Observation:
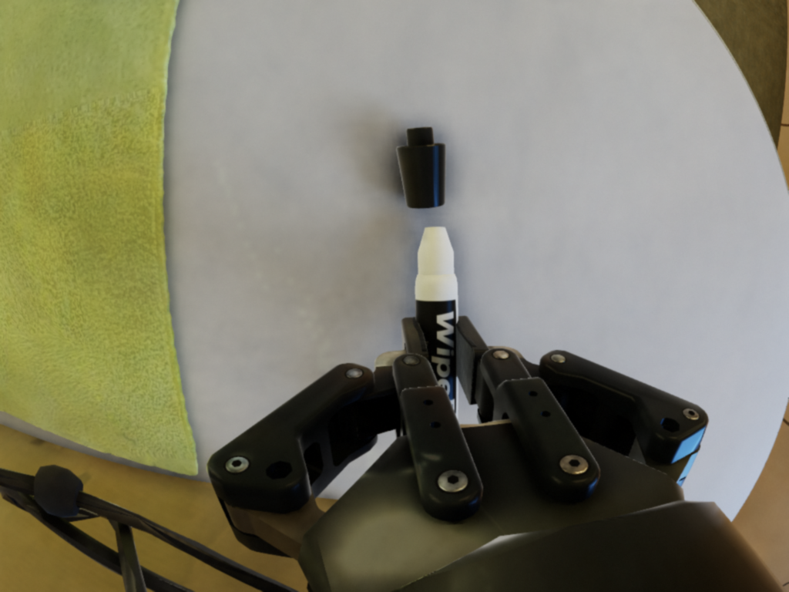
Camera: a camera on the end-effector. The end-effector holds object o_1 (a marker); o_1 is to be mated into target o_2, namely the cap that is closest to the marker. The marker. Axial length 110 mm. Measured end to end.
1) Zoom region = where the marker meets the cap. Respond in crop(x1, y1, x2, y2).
crop(360, 170, 520, 330)
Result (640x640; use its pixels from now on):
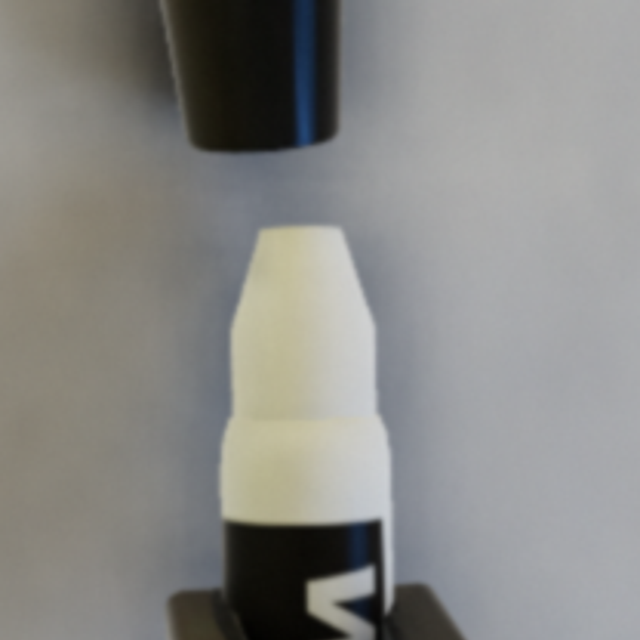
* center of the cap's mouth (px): (263, 134)
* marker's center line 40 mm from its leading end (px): (306, 625)
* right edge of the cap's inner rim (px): (337, 129)
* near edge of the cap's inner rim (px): (263, 148)
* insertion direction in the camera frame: [-0.10, -0.91, -0.39]
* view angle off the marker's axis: 87 degrees
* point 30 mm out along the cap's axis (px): (283, 419)
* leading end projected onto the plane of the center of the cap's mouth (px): (293, 132)
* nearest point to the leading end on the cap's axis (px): (270, 230)

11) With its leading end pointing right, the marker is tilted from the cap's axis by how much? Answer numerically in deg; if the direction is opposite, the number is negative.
3

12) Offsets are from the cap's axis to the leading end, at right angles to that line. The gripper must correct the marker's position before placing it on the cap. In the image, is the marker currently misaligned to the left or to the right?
To the right

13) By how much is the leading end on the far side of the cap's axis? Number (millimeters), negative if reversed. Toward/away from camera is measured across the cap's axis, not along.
0

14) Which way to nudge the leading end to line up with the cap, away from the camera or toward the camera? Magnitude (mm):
0 mm

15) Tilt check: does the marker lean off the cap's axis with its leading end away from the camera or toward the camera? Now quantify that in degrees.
away, 17 degrees

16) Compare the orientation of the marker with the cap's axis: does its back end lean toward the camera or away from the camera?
toward
